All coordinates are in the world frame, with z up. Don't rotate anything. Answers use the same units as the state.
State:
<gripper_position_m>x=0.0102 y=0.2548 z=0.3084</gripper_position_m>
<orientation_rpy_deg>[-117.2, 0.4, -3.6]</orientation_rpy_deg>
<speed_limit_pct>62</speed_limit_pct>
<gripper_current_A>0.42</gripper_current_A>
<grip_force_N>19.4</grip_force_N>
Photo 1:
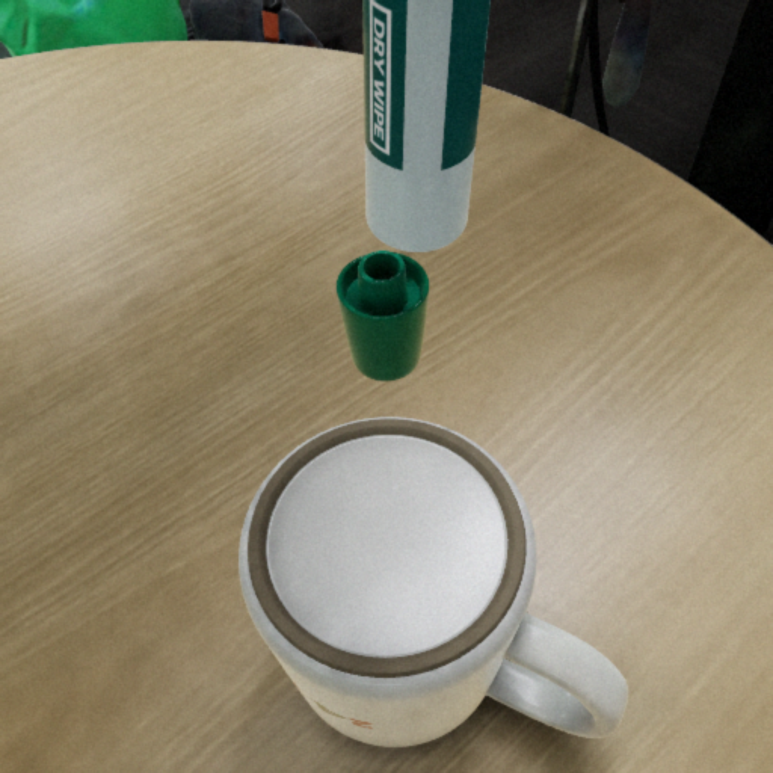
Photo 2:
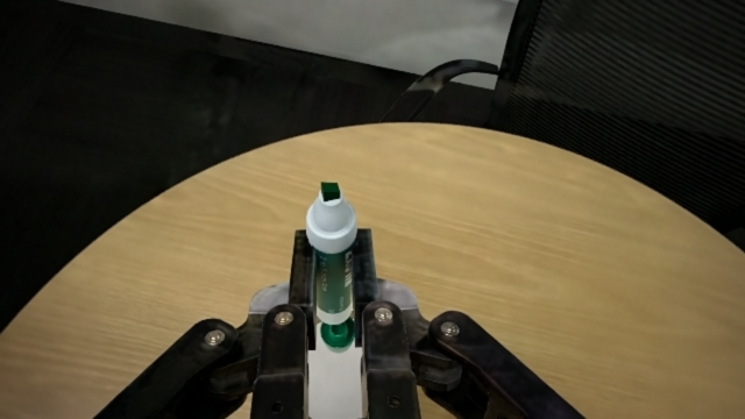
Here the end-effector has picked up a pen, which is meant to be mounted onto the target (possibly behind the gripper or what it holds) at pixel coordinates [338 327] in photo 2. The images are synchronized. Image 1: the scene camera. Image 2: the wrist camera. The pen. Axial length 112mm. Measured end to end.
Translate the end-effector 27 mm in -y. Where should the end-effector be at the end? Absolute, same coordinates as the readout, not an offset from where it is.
x=0.0102 y=0.2278 z=0.3084
